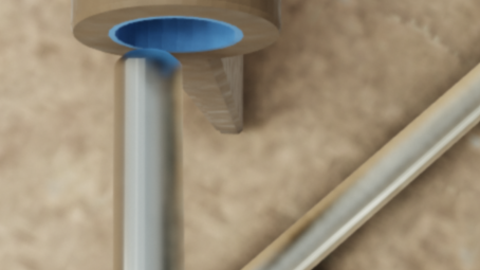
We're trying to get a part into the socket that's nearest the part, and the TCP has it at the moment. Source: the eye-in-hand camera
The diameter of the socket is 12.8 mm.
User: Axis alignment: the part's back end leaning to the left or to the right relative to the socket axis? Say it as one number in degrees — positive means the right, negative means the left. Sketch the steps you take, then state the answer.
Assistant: Leading end at (147, 57)
20 mm back along its center line: (148, 239)
If it were straight, that would be at (145, 242)
The difference has a component of 3.5 px to the right
At about 9.57 px/mm, that's 3.5 / 9.57 = 0.4 mm
Its back end leans asin(0.4 / 20) = 1° that way, so its leading end points to the left
Answer: 1
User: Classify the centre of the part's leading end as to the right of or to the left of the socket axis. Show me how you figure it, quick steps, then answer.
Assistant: Leading end at (147, 57), socket at (175, 35)
Gap along the axis ≈ 1.6 mm
Pushed straight in, it lands at (147, 43)
Its miss has a component of 27.9 px to the left
Scale that way ≈ 9.36 px/mm
Offset = 27.9 / 9.36 = 3.0 mm
Answer: Left
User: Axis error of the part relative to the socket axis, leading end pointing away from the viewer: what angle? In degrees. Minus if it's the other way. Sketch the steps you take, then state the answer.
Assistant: If it were straight, the part would be seen about 76° from end-on
It's seen about 68° from end-on
Its back end leans 76 - 68 = 8° toward the viewer, so its leading end points away from the viewer
Answer: 8
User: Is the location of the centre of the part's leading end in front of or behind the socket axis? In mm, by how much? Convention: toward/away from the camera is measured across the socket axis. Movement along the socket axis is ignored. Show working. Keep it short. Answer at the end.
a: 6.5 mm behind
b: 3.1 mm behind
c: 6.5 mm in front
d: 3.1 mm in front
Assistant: Leading end at (147, 57), socket at (175, 35)
Gap along the axis ≈ 1.6 mm
Pushed straight in, it lands at (147, 43)
Its miss has a component of 7.8 px away from the viewer
Scale that way ≈ 2.48 px/mm
Offset = 7.8 / 2.48 = 3.1 mm
Answer: b
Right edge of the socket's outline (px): (237, 36)
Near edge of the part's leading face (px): (147, 44)
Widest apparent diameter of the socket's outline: 122 px
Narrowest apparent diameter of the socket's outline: 33 px
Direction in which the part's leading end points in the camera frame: [-0.01, -0.97, 0.24]
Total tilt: 8 deg
